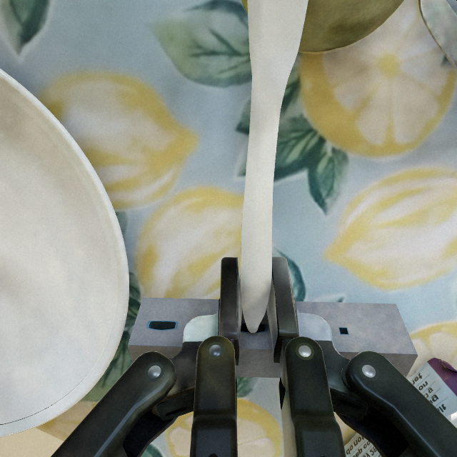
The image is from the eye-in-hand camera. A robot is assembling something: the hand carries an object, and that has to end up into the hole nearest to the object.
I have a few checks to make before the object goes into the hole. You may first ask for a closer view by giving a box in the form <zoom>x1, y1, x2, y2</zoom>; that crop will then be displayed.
<zoom>180, 280, 280, 380</zoom>
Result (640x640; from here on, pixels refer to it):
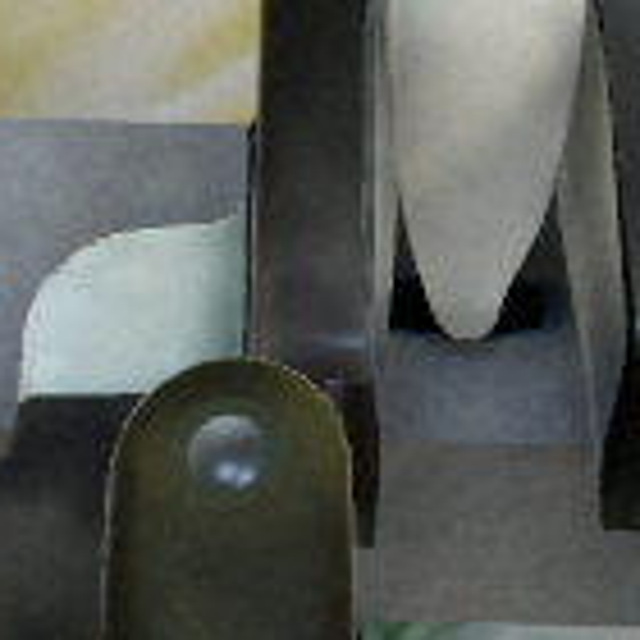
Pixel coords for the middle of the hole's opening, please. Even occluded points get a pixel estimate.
(460, 309)
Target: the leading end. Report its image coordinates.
(464, 323)
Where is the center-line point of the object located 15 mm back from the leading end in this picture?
(474, 160)
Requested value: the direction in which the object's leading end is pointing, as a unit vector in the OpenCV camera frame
[-0.01, 0.85, 0.53]
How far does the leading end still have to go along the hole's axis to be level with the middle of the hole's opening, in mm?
1.9 mm
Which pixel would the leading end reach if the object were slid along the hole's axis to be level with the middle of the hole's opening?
(464, 341)
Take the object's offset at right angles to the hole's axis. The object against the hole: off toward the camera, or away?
toward the camera
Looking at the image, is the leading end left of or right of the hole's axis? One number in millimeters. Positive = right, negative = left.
0.3
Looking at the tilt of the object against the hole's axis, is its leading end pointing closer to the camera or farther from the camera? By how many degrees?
5° closer
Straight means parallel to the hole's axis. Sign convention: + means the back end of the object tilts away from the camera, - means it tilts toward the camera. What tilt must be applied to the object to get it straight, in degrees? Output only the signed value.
-5
